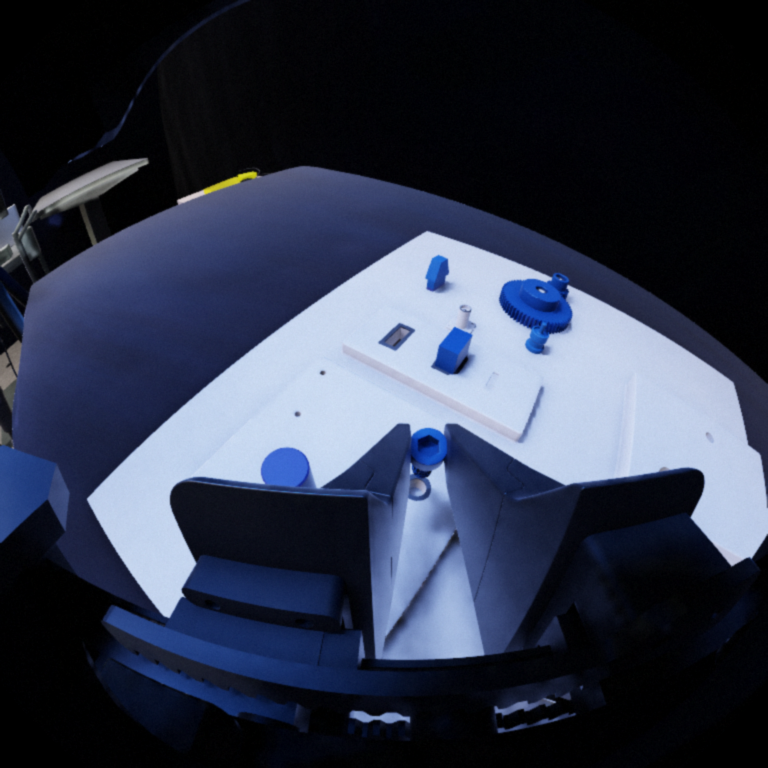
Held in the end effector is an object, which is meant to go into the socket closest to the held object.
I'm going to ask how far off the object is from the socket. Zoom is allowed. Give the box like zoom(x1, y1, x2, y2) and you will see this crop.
zoom(340, 390, 470, 520)
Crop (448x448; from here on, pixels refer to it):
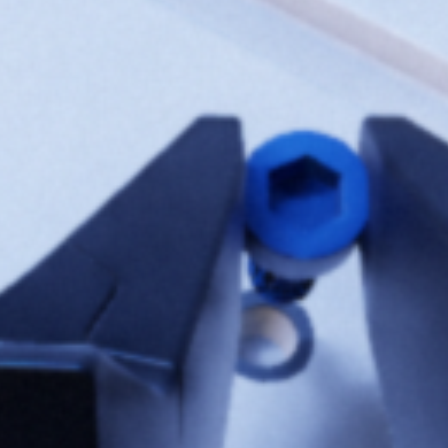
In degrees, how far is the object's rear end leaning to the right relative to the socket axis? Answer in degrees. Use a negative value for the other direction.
0
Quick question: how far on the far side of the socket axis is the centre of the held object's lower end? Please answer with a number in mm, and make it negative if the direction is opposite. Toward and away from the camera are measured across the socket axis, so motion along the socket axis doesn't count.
0
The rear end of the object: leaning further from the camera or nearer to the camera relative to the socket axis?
nearer
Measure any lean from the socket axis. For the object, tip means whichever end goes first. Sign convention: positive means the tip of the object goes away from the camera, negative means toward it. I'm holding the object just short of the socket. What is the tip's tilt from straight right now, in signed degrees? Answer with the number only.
13
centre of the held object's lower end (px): (282, 270)
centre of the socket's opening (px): (263, 335)
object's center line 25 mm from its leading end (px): (302, 203)
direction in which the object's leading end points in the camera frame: [0.03, 0.48, 0.88]
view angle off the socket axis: 25°
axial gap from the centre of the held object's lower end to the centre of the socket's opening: 18 mm
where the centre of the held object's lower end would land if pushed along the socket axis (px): (262, 334)
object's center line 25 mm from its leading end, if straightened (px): (318, 151)
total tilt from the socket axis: 13°
